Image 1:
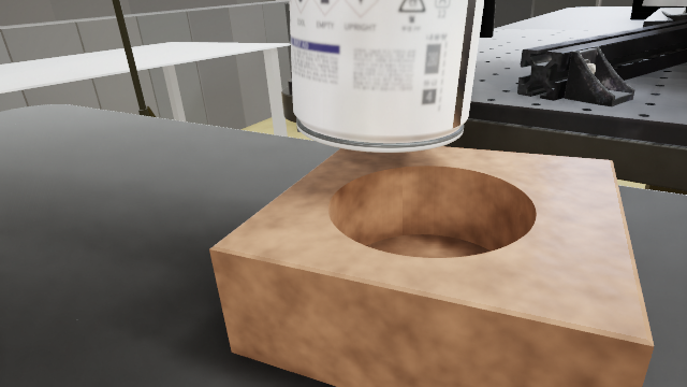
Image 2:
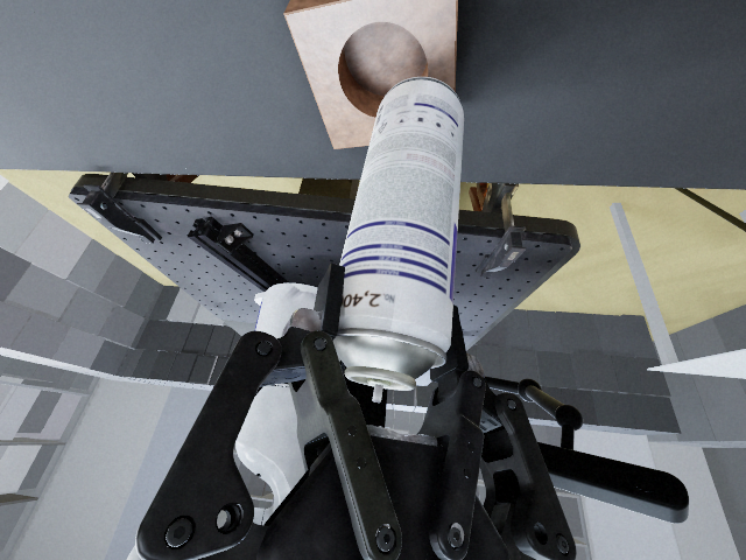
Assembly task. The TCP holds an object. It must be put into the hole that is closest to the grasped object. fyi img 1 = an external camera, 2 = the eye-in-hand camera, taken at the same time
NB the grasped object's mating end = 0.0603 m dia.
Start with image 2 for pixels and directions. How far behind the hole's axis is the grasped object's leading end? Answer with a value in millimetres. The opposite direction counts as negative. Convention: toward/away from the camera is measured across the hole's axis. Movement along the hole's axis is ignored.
+17.7
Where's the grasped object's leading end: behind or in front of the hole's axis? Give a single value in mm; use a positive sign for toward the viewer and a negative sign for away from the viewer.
-17.7
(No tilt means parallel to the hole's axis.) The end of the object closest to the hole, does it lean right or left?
It leans right.
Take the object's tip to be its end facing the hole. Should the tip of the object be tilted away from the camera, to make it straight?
Yes
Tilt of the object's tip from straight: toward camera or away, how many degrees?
Toward, 2°
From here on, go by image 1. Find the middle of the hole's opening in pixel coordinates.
(428, 202)
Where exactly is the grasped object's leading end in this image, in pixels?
(379, 124)
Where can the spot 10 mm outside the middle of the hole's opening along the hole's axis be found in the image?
(428, 172)
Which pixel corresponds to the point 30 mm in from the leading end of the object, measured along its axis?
(383, 35)
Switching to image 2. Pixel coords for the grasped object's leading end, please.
(419, 118)
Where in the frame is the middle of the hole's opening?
(382, 76)
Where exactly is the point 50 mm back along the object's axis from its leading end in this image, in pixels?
(411, 170)
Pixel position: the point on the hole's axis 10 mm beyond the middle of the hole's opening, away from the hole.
(381, 84)
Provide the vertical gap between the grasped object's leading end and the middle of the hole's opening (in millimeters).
16.2 mm
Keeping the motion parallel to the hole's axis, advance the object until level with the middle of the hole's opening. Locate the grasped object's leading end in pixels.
(420, 104)
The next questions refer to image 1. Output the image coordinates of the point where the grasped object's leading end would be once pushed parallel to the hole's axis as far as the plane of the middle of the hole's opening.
(380, 167)
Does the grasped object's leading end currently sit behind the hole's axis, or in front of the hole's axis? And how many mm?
Behind, 29.9 mm
